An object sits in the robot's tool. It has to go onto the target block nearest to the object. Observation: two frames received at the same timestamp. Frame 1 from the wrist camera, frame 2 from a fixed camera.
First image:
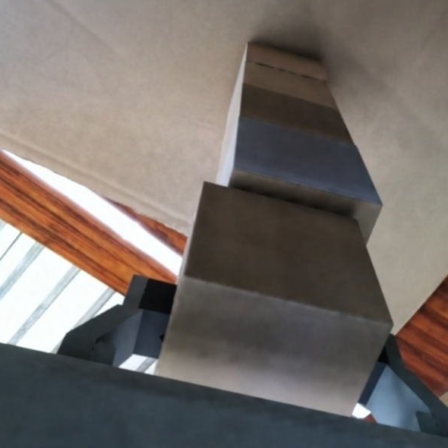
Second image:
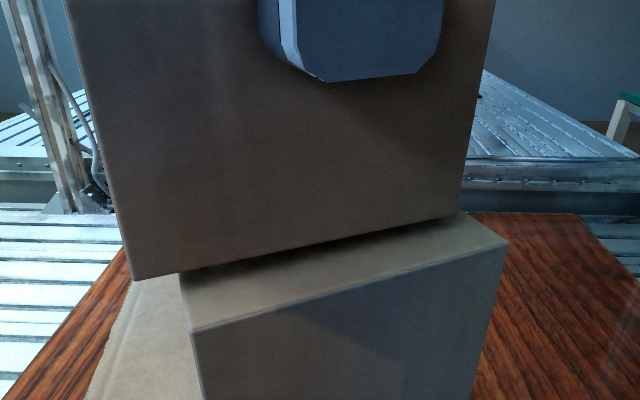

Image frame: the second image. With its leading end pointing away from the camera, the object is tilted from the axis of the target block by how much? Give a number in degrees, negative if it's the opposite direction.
0
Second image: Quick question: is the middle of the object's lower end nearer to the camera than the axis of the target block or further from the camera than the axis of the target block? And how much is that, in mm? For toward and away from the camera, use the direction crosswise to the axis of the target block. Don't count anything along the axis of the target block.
further, 6.6 mm
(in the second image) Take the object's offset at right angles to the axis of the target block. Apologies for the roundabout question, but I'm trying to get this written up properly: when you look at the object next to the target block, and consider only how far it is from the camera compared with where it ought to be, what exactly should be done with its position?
Move it closer to the camera
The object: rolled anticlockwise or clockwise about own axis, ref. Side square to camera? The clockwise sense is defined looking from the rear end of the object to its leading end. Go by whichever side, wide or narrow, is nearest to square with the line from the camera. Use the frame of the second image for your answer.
anticlockwise
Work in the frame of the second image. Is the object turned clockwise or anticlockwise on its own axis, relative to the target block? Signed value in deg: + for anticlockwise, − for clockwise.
-1
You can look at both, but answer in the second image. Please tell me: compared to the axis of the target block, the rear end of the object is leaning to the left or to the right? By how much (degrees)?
right, 1°
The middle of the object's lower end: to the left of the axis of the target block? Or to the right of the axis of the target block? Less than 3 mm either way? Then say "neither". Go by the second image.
left
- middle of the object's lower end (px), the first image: (258, 266)
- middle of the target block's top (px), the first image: (285, 253)
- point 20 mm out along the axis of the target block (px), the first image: (288, 285)
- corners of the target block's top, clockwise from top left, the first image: (231, 167), (384, 204), (333, 329), (194, 299)
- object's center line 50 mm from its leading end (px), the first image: (260, 360)
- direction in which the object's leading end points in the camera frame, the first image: [0.00, -0.38, 0.93]
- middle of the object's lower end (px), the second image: (270, 179)
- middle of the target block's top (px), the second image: (310, 203)
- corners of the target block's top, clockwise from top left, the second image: (158, 175), (365, 144), (512, 241), (187, 333)
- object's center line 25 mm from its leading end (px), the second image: (266, 69)
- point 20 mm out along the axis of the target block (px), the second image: (309, 116)
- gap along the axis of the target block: 3.3 mm
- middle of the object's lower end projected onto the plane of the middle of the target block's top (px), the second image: (271, 191)
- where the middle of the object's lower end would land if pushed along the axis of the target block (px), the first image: (258, 261)
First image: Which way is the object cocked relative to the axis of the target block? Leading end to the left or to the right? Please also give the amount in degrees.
left, 1°
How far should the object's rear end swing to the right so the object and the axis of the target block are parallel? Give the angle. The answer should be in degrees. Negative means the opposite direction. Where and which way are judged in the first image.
-1
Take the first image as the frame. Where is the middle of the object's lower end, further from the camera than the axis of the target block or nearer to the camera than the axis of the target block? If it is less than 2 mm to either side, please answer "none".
further
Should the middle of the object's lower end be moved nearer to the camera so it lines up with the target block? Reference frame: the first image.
yes
